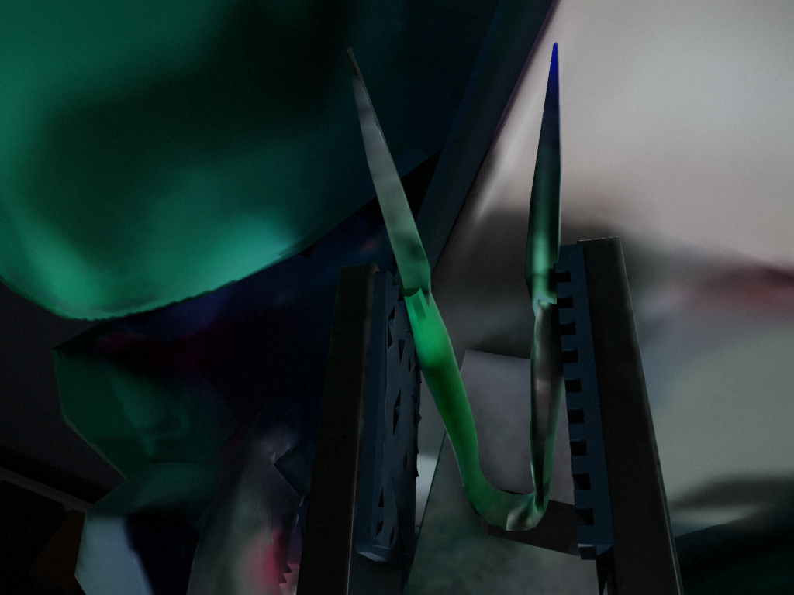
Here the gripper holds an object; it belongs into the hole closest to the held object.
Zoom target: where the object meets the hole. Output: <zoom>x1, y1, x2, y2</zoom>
<zoom>370, 265, 700, 595</zoom>
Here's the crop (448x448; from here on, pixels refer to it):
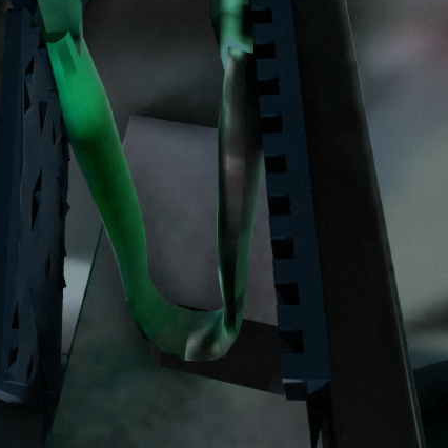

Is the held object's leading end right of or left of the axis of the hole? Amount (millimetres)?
Left, 5.5 mm

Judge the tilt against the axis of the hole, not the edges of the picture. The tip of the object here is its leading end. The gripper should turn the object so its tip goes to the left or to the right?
So the tip goes to the left.

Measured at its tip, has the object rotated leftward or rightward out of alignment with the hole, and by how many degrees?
Rightward, 8°

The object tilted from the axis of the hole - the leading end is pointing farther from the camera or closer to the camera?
Farther

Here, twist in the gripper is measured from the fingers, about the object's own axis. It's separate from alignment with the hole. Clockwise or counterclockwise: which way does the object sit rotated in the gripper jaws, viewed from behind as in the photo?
Clockwise

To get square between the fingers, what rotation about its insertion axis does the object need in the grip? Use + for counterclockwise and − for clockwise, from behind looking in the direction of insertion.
9°

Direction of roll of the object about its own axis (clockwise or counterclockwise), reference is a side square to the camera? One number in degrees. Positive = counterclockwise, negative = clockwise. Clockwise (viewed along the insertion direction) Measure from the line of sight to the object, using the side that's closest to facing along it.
-17

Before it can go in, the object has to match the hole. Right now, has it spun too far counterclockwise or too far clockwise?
clockwise

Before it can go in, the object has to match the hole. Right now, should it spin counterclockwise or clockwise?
counterclockwise

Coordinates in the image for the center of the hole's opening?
(222, 346)

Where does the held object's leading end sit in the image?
(191, 338)

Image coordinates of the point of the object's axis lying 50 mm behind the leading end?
(167, 166)

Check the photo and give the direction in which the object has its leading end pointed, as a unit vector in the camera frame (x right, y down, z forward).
[0.19, 0.72, 0.67]

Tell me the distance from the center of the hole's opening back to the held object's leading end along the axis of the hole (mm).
1.9 mm

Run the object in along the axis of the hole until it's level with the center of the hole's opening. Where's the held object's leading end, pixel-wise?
(190, 344)

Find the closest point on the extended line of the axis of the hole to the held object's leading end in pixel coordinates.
(223, 341)
